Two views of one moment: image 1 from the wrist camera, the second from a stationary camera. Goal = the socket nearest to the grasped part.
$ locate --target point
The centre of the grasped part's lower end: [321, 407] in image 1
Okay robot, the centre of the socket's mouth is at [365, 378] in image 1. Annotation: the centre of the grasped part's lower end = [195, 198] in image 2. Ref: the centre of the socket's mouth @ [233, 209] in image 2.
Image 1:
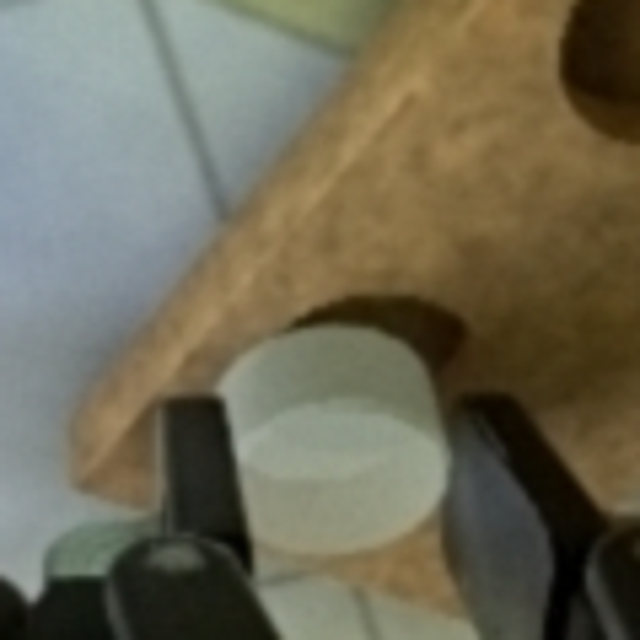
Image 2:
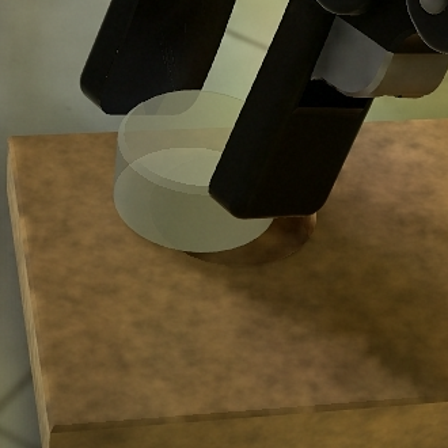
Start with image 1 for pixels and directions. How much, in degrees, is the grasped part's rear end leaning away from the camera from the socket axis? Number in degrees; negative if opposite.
-1
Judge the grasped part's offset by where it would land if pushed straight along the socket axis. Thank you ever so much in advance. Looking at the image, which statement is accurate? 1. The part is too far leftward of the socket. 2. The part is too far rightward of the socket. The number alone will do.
1
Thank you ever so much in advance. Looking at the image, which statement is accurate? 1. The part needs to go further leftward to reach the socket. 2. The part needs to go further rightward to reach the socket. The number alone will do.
2
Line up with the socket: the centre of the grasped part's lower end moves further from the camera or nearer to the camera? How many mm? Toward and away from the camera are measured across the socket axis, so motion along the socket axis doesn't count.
Nearer, 3 mm
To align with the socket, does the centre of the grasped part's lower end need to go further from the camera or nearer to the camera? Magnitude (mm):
Nearer, 3 mm
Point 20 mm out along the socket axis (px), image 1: [396, 508]
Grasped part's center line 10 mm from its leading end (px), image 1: [333, 468]
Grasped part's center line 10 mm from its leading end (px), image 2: [200, 151]
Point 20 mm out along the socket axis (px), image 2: [244, 115]
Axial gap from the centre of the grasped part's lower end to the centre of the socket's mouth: 1 mm
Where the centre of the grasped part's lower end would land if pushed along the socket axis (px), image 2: [195, 201]
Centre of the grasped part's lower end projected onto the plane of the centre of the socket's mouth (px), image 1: [320, 402]
